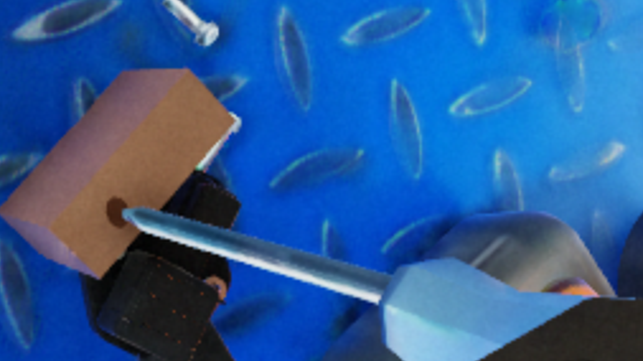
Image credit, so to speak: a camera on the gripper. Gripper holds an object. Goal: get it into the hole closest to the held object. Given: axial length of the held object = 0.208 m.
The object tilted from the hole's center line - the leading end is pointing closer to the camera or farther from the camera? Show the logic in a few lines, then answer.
Leading end at (125, 213)
50 mm back along its center line: (253, 258)
If it were straight, that would be at (230, 239)
The difference has a component of 27.6 px farther from the camera
At about 4.75 px/mm, that's 27.6 / 4.75 = 5.8 mm
Its rear end leans asin(5.8 / 50) = 7° that way, so its leading end points closer to the camera
=> Closer
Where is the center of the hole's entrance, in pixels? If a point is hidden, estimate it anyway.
(117, 212)
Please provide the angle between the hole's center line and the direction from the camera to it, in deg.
23°
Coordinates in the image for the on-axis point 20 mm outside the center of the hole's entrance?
(153, 221)
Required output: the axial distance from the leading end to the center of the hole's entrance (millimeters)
5.0 mm
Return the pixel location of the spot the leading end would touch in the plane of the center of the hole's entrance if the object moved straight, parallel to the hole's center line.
(117, 211)
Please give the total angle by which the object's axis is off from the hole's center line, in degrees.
7°
